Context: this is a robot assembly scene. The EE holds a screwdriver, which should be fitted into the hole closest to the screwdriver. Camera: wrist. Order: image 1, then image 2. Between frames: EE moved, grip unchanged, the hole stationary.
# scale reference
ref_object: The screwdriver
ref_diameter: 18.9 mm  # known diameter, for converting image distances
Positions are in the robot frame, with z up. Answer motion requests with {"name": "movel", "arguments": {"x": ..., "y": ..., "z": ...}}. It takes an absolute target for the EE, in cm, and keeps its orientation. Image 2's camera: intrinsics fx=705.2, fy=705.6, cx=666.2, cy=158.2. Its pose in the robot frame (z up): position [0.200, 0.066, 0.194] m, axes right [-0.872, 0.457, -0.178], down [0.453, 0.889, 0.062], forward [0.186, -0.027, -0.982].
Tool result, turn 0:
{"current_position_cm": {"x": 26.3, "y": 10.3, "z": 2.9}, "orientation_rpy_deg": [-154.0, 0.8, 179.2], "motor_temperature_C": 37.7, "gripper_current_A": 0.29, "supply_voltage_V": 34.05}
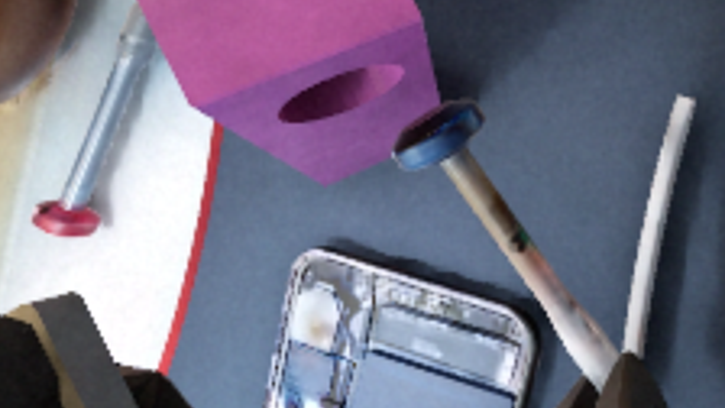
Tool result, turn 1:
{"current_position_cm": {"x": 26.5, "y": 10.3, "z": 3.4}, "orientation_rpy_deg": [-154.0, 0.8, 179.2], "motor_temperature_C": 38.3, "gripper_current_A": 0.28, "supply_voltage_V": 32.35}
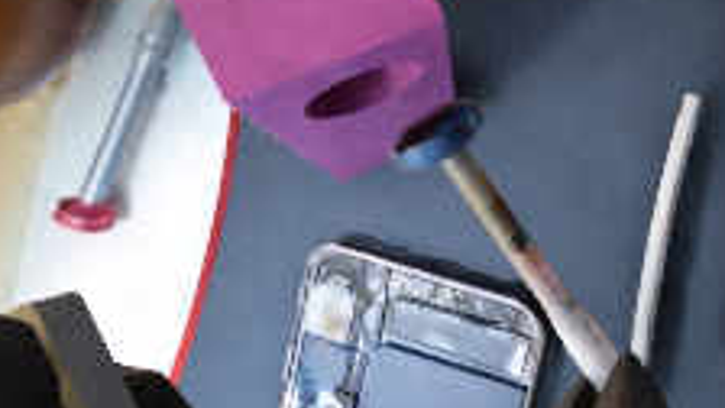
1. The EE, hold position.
{"name": "movel", "arguments": {"x": 26.5, "y": 10.3, "z": 3.4}}

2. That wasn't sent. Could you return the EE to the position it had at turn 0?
{"name": "movel", "arguments": {"x": 26.3, "y": 10.3, "z": 2.9}}
